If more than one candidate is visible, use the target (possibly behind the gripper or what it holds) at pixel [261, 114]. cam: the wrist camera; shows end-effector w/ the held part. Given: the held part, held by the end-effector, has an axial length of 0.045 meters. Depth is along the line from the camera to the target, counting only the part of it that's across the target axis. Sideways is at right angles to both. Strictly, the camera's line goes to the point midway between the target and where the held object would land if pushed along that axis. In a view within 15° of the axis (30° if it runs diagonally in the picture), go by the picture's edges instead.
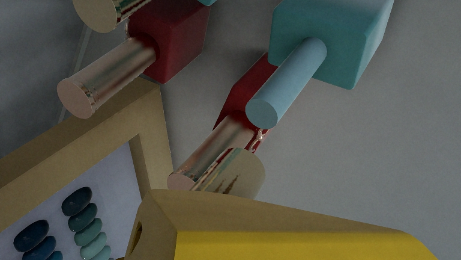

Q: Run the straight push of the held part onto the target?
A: No. Swing the held part's rear end 14° away from the camera, pivoting on its leading end. Shift the held part 0.0046 m left and 0.0033 m towards the camera. Then slide it straight on.
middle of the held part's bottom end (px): (240, 171)
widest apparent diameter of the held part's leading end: 53 px
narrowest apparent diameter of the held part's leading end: 42 px
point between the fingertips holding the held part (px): (152, 228)
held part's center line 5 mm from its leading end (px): (232, 181)
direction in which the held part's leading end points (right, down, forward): [0.36, -0.41, 0.84]
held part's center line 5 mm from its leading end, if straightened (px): (230, 184)
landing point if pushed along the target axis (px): (269, 132)
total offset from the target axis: 0.0056 m
